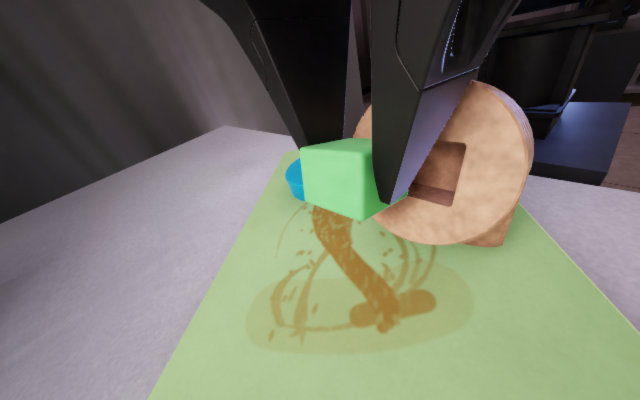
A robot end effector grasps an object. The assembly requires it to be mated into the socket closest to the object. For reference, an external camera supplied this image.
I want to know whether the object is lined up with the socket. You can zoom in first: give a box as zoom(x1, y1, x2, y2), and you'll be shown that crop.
zoom(260, 20, 510, 270)
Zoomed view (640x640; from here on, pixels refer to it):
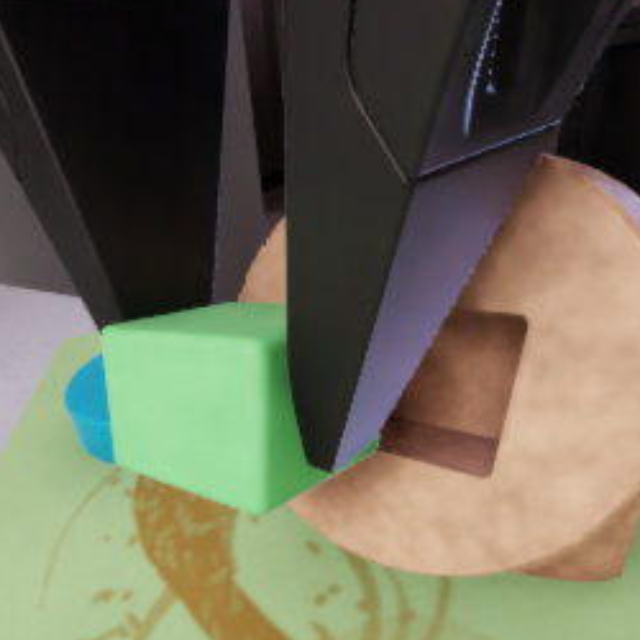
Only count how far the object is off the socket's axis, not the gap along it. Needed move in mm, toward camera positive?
12 mm
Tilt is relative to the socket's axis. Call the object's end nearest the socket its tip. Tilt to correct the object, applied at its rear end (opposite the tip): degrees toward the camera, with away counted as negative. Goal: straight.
3°
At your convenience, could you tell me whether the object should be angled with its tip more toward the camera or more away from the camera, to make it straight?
Away
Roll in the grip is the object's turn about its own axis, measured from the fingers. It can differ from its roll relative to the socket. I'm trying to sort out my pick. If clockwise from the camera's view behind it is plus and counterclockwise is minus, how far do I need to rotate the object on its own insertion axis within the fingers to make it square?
6°
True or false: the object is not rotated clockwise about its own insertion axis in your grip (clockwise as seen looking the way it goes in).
True
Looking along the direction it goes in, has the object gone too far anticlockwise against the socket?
Yes
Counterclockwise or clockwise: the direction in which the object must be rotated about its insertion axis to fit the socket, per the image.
clockwise
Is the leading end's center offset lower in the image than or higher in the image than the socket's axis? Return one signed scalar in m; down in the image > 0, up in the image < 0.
-0.006
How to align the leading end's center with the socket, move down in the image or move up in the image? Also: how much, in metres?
down, 0.006 m
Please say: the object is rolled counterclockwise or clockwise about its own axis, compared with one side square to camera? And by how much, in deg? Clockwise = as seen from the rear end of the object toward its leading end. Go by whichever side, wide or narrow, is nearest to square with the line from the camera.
clockwise, 22°
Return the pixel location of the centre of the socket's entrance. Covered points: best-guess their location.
[395, 382]
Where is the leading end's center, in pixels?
[301, 371]
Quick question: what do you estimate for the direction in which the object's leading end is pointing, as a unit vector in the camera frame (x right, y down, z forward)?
[0.74, -0.29, 0.60]
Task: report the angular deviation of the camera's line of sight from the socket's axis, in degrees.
25°
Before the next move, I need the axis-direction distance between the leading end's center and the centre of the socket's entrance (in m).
0.002 m
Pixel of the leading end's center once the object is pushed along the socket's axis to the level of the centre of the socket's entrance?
[307, 369]
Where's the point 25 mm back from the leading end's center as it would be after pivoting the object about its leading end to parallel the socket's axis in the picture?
[191, 410]
